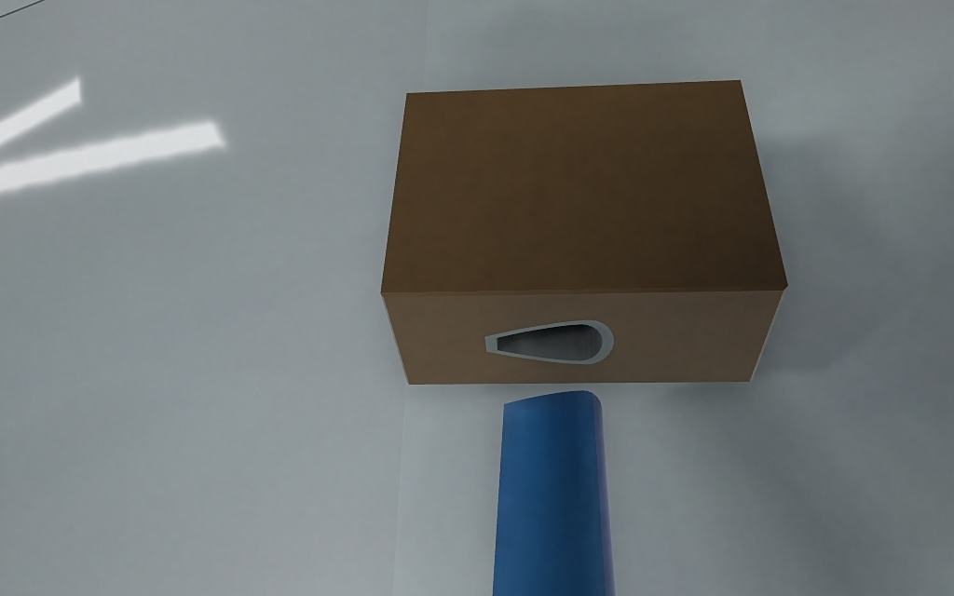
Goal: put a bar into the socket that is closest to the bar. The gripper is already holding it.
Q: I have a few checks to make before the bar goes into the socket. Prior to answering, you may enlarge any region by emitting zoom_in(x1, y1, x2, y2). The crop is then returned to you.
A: zoom_in(300, 206, 690, 596)
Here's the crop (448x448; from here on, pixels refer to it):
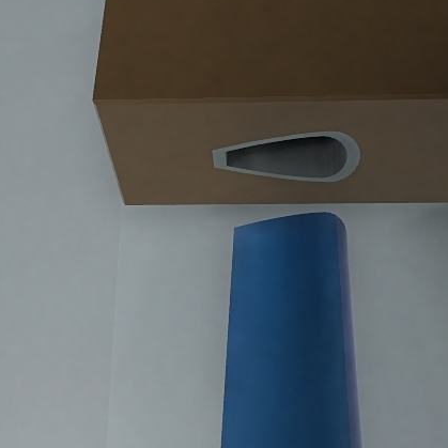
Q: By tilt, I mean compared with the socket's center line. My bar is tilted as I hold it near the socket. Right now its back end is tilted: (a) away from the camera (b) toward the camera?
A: b
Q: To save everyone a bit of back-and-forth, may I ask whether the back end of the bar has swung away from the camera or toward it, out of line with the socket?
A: Toward
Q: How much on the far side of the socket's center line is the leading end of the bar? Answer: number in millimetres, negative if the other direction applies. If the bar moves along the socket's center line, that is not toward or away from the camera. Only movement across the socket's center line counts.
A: -1.6
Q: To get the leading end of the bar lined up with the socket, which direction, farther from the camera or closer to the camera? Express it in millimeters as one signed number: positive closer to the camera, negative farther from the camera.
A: -1.6
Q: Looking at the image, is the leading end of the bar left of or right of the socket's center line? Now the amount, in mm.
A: Right, 0.3 mm
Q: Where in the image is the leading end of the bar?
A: (290, 235)
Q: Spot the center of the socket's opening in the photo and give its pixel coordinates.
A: (286, 158)
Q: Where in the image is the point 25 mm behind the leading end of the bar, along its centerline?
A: (291, 421)
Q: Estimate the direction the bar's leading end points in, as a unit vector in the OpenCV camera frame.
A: [0.07, -0.60, 0.80]
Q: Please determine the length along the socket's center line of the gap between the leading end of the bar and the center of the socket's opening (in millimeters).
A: 11.8 mm
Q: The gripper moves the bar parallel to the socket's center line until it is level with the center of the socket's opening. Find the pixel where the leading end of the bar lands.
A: (288, 151)
